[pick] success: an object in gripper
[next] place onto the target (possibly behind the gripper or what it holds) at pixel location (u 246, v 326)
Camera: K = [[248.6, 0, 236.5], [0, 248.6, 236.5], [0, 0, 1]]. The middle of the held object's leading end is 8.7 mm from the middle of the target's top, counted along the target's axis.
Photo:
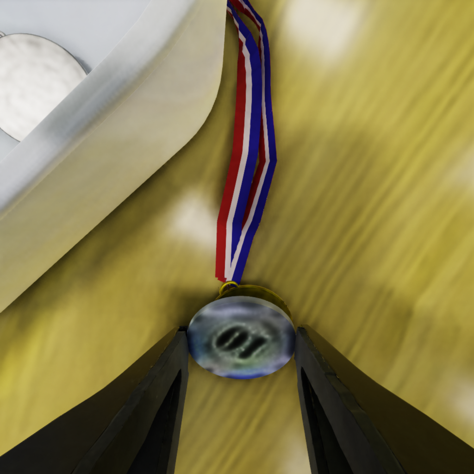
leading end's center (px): x=241, y=337
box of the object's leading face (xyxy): [187, 295, 295, 371]
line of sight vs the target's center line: 26°
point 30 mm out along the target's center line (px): x=246, y=374
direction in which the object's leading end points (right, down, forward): [0.02, -0.45, 0.89]
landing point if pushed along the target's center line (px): x=241, y=326

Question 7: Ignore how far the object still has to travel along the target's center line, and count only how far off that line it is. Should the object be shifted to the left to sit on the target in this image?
No

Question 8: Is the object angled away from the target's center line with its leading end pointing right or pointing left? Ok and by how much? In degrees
1° left

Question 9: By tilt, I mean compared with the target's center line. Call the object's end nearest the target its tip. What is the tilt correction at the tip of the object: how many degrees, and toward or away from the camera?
21° away from the camera

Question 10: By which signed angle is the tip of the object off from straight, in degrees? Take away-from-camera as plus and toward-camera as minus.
-21°
